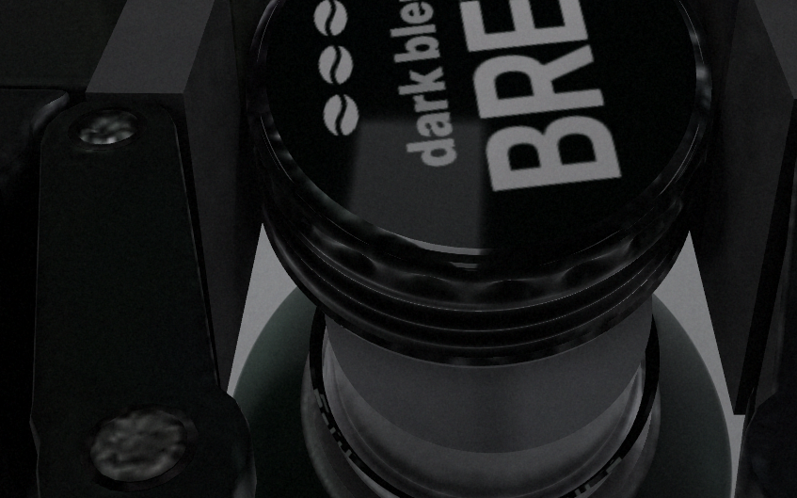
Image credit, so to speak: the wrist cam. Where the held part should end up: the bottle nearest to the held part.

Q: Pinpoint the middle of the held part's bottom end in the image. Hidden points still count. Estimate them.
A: x=474, y=178

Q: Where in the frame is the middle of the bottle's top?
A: x=487, y=294

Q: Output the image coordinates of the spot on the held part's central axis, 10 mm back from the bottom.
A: x=476, y=115

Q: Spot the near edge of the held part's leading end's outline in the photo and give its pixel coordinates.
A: x=465, y=375

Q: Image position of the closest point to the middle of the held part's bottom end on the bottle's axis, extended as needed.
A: x=493, y=194

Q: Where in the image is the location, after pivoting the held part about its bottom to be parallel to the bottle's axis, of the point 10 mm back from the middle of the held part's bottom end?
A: x=476, y=116

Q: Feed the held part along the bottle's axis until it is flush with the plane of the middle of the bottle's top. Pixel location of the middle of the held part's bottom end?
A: x=471, y=279

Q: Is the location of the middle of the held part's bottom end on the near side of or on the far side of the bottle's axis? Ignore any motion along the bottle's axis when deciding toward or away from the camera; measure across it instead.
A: Far side

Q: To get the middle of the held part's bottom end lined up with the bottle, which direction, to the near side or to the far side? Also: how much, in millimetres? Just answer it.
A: Near side, 1.6 mm

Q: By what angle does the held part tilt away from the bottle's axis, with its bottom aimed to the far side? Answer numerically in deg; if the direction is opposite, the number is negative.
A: -1
